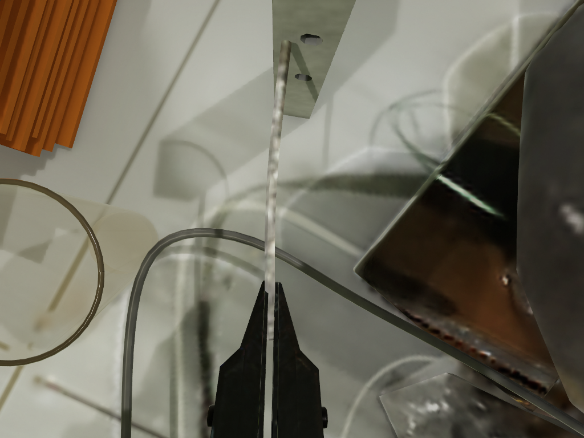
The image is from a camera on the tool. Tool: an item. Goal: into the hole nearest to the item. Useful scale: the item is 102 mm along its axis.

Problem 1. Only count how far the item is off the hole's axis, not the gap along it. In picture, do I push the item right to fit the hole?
Yes
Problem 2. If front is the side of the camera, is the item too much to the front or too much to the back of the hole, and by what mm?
Too much to the front, 1.4 mm.
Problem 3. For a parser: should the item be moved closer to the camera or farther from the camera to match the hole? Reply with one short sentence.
It should be moved farther from the camera.
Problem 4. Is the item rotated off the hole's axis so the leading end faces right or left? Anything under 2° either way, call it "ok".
Left
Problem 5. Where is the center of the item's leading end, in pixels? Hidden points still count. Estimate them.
[286, 42]
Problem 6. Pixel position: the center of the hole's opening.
[311, 39]
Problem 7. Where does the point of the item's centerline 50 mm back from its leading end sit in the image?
[279, 190]
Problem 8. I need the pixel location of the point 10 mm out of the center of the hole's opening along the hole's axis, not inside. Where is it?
[307, 69]
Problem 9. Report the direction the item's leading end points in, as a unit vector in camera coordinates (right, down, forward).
[0.05, -1.00, -0.04]
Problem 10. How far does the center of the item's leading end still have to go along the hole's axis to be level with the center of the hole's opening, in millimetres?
3.0 mm
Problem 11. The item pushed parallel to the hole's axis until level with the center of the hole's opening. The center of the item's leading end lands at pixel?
[287, 33]
